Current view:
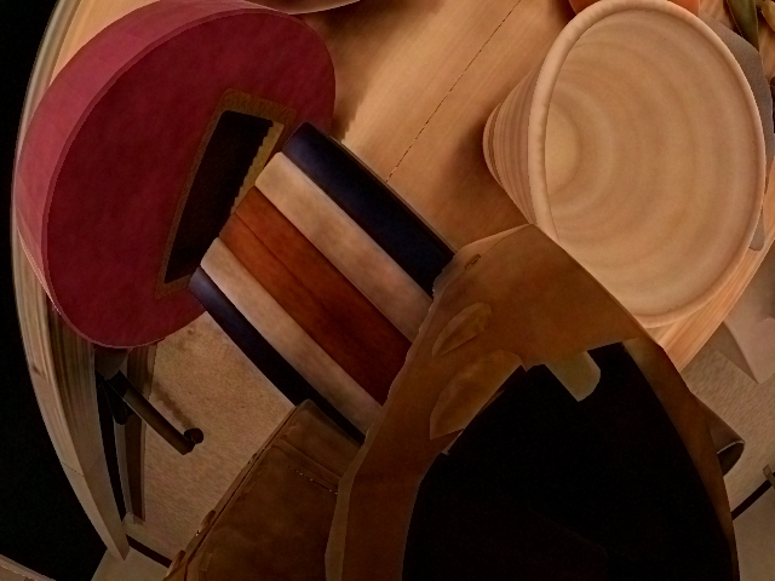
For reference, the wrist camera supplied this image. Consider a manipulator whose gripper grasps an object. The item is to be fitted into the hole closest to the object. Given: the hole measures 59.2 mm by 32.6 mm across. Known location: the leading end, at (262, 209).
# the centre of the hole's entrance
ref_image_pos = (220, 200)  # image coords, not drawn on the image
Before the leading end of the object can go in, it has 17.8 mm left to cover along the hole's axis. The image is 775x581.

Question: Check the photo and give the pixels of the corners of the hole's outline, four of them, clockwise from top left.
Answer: (223, 109), (285, 124), (222, 261), (162, 285)

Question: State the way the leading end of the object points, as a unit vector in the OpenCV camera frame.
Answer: [-0.70, -0.71, -0.01]

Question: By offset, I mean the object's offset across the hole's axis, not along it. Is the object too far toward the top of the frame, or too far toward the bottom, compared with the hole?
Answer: Too far toward the top

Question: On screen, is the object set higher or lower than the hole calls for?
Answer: higher

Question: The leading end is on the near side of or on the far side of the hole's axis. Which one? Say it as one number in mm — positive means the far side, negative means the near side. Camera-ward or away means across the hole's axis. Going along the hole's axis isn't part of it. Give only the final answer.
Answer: -5.6

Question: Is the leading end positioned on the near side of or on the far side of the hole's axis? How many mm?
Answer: 5.6 mm to the near side

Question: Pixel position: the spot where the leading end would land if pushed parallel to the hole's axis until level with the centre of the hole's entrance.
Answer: (223, 180)

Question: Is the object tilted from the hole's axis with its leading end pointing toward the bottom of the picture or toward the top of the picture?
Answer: up

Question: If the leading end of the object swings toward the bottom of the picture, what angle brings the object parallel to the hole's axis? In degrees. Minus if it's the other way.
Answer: 9.6

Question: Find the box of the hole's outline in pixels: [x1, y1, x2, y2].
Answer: [162, 109, 285, 285]

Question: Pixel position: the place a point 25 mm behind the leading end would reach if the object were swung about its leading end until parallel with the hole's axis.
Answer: (329, 257)

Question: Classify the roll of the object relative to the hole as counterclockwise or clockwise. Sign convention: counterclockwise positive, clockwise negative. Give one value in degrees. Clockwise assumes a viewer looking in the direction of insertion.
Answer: -6.2

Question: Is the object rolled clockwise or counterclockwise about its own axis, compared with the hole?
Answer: clockwise

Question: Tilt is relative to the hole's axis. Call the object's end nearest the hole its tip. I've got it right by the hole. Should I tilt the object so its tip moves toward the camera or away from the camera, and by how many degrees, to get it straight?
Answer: Tip away from the camera, 2.1°

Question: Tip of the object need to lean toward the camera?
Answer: No
